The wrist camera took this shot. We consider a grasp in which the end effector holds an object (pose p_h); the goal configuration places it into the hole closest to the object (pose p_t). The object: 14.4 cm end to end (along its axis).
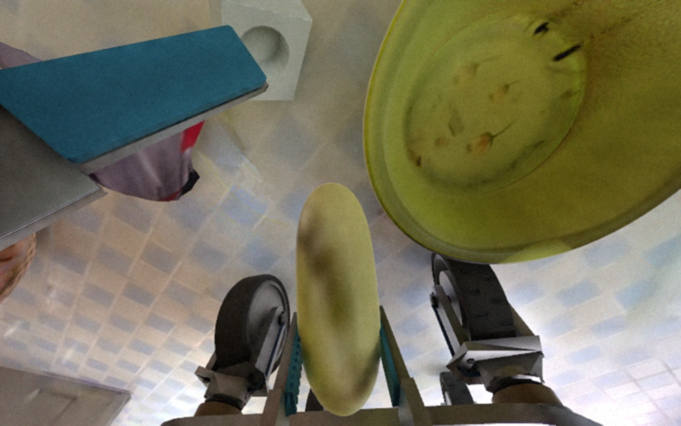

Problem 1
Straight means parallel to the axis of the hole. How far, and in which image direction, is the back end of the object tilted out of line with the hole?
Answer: 22.1° to the left

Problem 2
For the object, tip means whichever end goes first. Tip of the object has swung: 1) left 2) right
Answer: 2
